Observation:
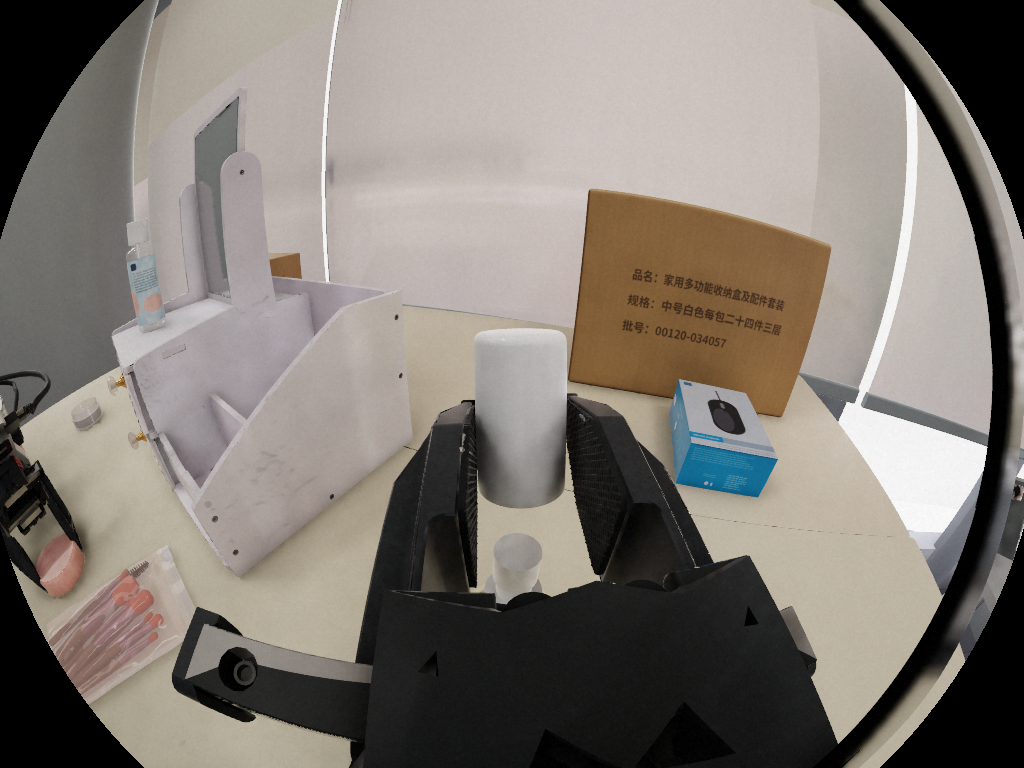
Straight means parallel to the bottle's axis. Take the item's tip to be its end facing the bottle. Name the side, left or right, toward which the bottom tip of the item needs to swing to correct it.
left
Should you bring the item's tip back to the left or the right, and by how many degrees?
The left, 5°
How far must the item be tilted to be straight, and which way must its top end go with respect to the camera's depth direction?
14 degrees, top end toward the camera
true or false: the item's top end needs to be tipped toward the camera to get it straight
true
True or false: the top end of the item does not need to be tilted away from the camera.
True
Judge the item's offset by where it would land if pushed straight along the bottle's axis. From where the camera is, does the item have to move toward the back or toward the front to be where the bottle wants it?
front
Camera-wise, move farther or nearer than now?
Nearer
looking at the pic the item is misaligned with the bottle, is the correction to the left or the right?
to the right
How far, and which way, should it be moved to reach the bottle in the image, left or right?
1 mm right
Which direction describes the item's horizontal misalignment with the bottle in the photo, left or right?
Left
